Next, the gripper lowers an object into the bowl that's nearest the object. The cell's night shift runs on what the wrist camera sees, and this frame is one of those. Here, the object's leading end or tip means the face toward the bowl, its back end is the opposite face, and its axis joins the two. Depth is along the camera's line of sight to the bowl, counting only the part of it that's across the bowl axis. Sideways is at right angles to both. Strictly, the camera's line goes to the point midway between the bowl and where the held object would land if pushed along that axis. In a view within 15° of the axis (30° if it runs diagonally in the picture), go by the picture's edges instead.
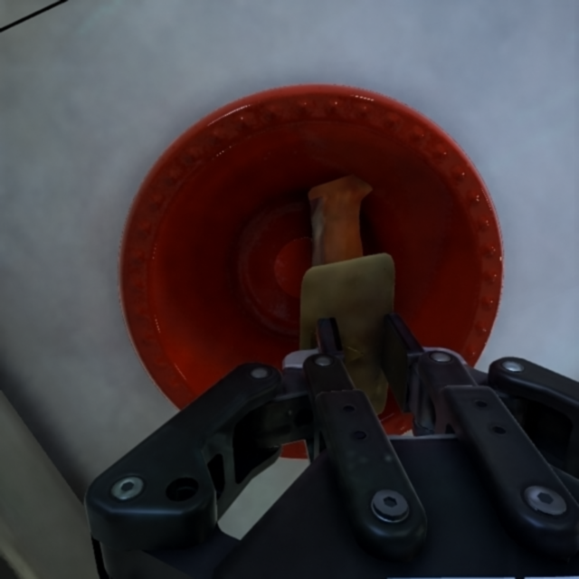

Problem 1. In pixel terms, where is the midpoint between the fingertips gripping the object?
(354, 340)
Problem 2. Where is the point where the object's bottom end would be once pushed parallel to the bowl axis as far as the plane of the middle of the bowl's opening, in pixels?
(343, 335)
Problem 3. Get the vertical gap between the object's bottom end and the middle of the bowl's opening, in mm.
3
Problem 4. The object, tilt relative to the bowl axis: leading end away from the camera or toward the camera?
Toward
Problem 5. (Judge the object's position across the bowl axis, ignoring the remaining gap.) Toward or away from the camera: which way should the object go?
Toward the camera
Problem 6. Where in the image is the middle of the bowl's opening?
(316, 293)
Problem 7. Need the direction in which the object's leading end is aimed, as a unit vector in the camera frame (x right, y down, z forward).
[-0.07, -0.31, 0.95]
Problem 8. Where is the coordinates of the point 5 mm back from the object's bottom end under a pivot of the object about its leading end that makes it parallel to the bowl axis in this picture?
(347, 343)
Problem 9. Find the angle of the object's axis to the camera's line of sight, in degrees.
27
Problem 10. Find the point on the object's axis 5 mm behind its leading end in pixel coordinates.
(347, 344)
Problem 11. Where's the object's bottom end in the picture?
(345, 338)
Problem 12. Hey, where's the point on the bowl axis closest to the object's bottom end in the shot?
(317, 295)
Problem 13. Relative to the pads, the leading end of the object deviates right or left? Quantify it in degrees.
3° left
